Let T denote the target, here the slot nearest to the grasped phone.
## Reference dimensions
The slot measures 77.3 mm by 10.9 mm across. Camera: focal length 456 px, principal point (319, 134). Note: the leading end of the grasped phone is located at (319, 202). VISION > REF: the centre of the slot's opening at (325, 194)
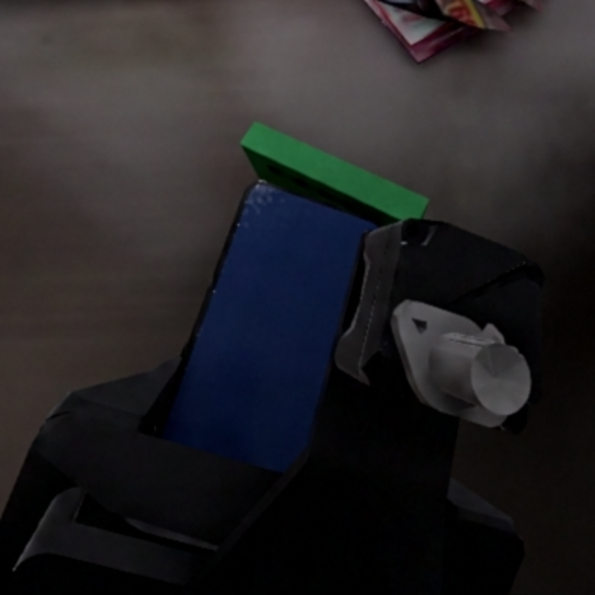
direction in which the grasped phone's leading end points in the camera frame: [0.24, -0.81, 0.54]
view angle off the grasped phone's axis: 65 degrees
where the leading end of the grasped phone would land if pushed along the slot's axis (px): (330, 182)

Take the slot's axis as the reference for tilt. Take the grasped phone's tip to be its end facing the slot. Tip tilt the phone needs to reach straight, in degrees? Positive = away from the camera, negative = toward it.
-10°

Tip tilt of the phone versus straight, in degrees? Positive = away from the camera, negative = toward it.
+10°

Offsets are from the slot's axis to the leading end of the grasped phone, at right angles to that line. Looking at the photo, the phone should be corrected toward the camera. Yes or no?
No

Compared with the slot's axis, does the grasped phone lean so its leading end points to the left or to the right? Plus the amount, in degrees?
left, 13 degrees

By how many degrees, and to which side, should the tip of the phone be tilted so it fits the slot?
13° to the right

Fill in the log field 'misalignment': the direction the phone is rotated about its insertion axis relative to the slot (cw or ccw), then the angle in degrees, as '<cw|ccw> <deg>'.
cw 20

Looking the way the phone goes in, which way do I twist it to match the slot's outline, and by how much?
Counterclockwise, 20°
